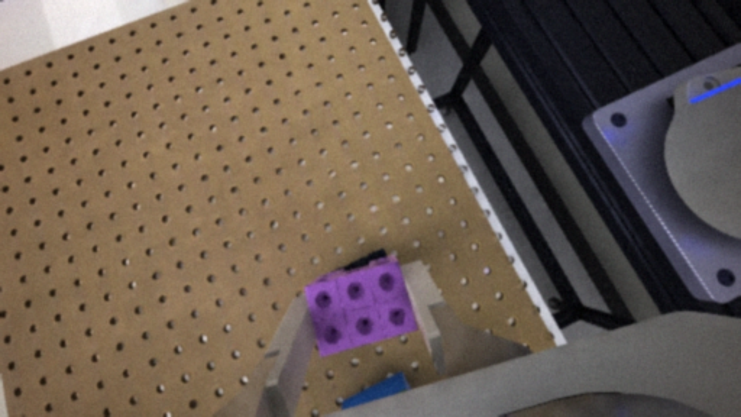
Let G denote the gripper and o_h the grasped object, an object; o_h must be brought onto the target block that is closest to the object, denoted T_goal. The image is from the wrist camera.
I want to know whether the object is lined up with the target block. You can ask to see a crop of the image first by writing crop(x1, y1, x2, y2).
crop(300, 230, 450, 380)
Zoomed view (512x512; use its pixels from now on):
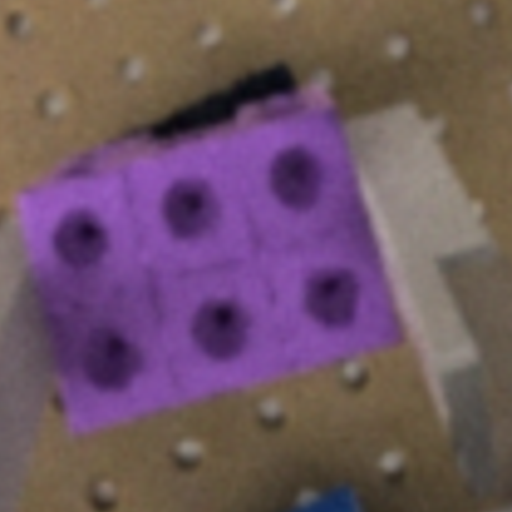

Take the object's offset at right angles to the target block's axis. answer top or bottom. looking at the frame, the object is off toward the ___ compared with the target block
bottom

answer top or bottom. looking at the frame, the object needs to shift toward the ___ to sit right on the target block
top

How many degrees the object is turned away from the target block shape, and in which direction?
10° clockwise

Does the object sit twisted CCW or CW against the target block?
It sits twisted 10° CW.

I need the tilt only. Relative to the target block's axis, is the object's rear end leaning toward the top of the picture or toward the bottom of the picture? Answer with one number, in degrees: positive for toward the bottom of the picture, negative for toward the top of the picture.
3
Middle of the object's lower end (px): (220, 210)
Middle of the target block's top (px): (216, 187)
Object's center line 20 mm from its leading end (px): (214, 236)
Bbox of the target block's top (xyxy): [77, 58, 358, 320]
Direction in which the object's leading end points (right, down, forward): [0.04, 0.10, 0.99]
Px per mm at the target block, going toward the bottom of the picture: 4.4

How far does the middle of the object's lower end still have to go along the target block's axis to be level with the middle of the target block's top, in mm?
Hard to tell when looking along the axis: roughly 0 to 18 mm. A side view would settle it.
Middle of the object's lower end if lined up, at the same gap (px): (213, 197)
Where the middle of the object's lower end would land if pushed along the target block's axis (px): (222, 199)
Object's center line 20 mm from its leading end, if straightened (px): (215, 231)
